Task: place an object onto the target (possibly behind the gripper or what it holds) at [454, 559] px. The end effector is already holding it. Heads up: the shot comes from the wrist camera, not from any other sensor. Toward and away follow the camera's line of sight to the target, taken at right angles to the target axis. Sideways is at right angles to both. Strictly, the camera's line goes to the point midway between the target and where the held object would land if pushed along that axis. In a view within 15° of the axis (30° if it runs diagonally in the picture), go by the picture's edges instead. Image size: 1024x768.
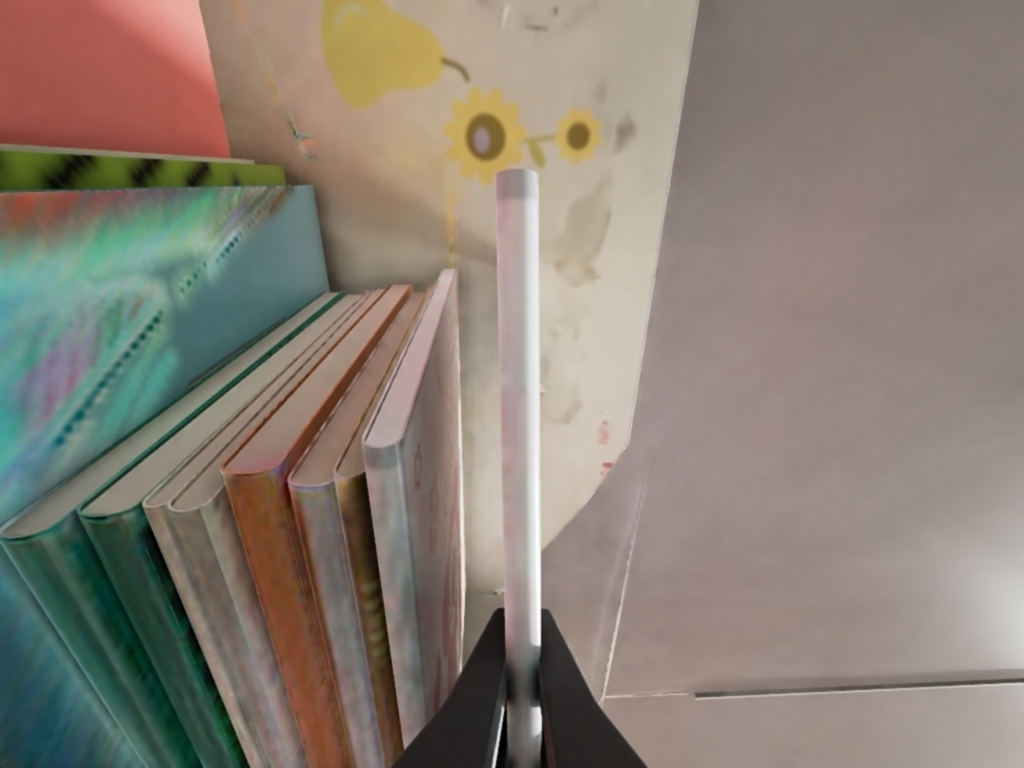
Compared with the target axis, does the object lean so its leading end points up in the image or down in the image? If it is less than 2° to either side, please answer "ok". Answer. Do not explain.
ok
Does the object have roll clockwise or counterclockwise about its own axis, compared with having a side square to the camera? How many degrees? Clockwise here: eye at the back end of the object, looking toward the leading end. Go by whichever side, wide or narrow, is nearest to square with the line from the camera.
Counterclockwise, 31°
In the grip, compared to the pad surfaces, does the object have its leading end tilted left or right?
Left
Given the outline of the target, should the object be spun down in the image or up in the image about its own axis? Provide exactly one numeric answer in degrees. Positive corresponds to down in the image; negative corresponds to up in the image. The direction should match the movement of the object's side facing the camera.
15
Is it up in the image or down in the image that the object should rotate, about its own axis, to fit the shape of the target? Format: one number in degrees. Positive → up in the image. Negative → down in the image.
-15
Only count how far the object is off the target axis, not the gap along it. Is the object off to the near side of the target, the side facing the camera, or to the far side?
near
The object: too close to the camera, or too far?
Too close
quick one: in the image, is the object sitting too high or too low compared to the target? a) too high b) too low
a
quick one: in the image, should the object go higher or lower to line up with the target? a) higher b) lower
b
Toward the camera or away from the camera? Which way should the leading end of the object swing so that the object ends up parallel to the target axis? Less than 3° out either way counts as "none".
Toward
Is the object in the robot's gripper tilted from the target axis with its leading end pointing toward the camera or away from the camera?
Away
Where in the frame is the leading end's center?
(515, 553)
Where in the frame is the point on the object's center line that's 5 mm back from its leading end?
(529, 553)
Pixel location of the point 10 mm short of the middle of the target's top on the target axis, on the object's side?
(478, 559)
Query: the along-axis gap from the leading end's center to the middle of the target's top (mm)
24 mm
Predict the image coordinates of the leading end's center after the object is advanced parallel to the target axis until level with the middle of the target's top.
(449, 554)
